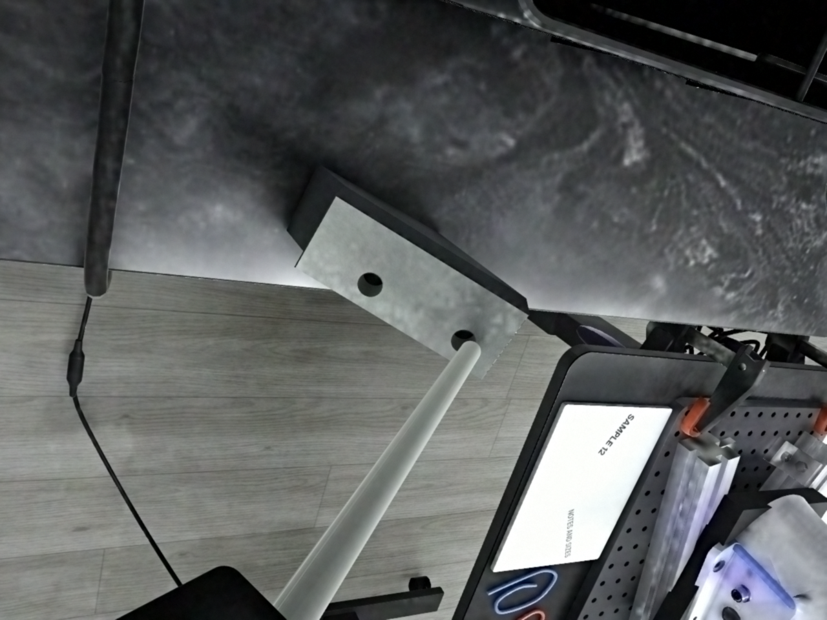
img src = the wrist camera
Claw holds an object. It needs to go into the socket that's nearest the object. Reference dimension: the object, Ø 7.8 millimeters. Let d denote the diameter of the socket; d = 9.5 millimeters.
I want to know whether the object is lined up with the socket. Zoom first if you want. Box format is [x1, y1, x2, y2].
[440, 300, 540, 400]
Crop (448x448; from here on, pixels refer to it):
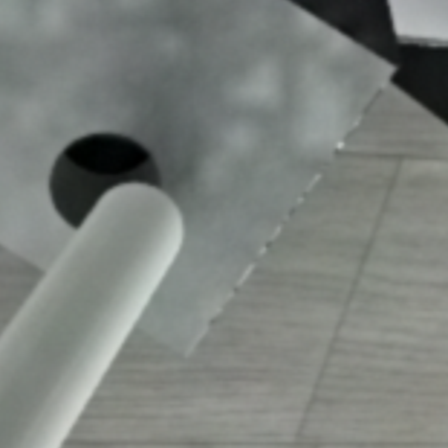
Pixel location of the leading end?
x=137, y=227
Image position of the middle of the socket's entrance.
x=105, y=185
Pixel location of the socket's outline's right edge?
x=161, y=187
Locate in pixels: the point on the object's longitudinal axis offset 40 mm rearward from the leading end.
x=29, y=389
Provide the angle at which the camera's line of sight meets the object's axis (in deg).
20°
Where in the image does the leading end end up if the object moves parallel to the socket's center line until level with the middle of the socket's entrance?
x=137, y=205
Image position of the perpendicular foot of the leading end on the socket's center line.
x=104, y=207
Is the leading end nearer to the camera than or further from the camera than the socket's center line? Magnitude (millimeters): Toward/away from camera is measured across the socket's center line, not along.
further, 2 mm
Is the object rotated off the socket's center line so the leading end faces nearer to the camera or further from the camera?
further
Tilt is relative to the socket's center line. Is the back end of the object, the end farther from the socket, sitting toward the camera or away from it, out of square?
Toward the camera
